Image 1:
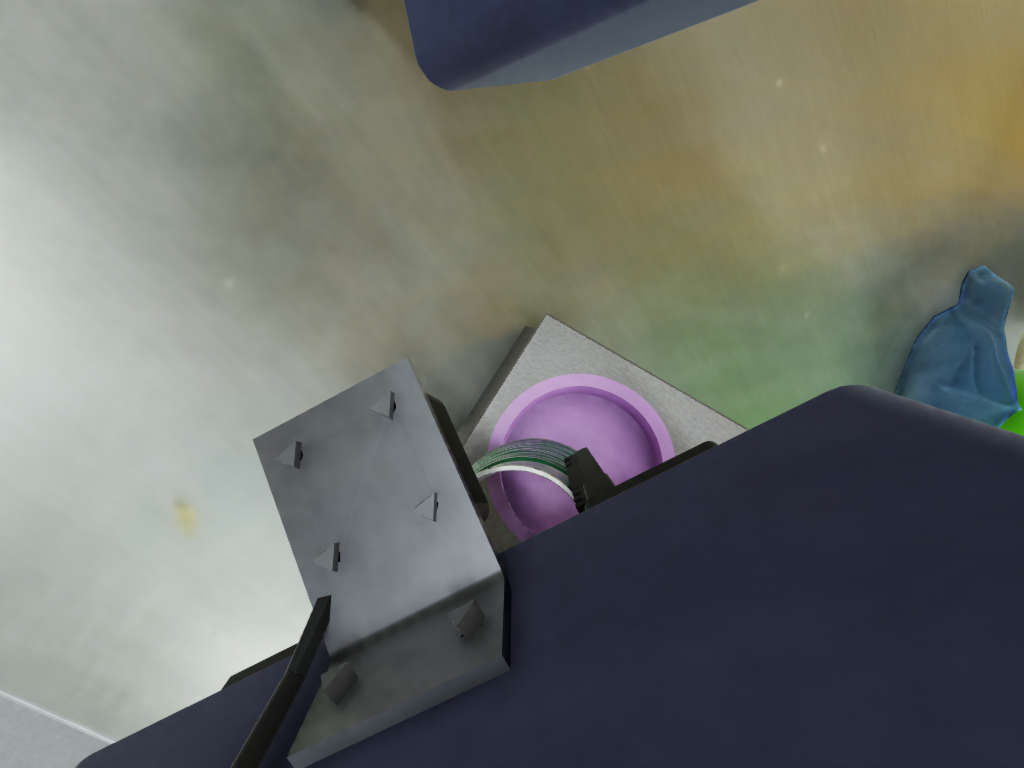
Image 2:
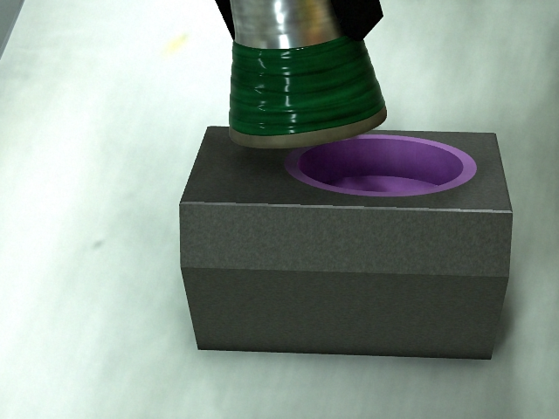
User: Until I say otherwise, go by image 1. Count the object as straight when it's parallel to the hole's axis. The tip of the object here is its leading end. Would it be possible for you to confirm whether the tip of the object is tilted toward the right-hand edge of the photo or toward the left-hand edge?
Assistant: It is tilted toward the right-hand edge.
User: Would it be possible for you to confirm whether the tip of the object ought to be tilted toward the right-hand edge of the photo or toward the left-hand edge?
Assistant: It ought to be tilted toward the left-hand edge.
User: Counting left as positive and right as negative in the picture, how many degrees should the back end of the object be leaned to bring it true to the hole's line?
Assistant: -6°
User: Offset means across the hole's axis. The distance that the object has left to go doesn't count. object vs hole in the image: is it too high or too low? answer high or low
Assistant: low
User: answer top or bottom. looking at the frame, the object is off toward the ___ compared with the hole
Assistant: bottom
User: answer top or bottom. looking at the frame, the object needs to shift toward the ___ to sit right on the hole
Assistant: top
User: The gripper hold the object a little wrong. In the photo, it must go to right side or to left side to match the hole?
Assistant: Right side
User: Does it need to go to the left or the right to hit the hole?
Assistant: right
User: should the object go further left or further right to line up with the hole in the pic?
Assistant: further right
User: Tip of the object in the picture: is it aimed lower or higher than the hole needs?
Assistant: higher
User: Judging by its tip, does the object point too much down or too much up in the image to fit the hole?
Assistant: up
